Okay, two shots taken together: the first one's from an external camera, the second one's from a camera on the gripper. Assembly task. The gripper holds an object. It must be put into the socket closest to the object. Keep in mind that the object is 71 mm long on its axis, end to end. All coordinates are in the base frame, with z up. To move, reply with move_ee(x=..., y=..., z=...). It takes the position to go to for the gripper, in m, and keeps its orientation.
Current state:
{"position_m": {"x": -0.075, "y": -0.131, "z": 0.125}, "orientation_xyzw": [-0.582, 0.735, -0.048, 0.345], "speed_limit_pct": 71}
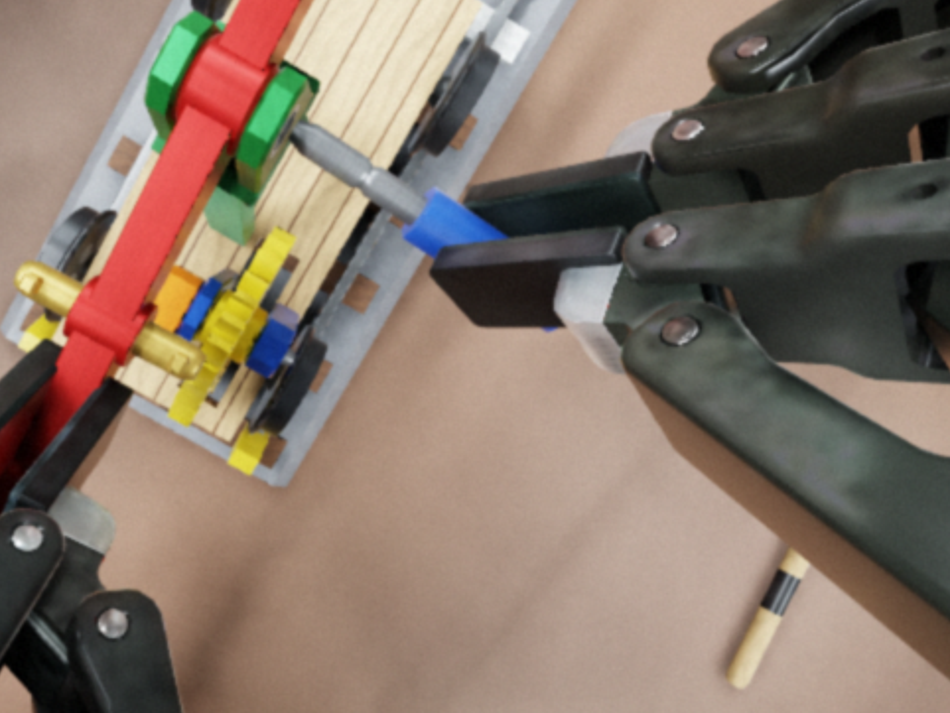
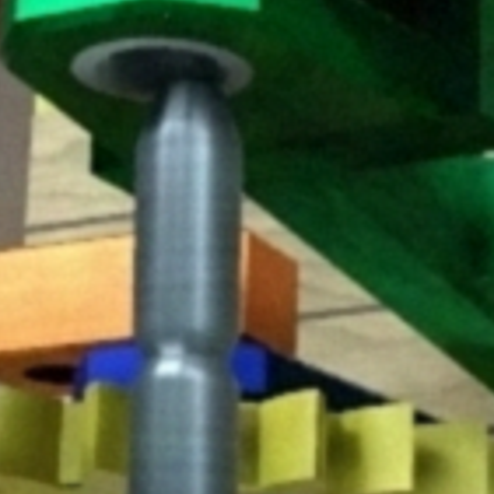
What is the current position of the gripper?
{"x": -0.075, "y": -0.131, "z": 0.125}
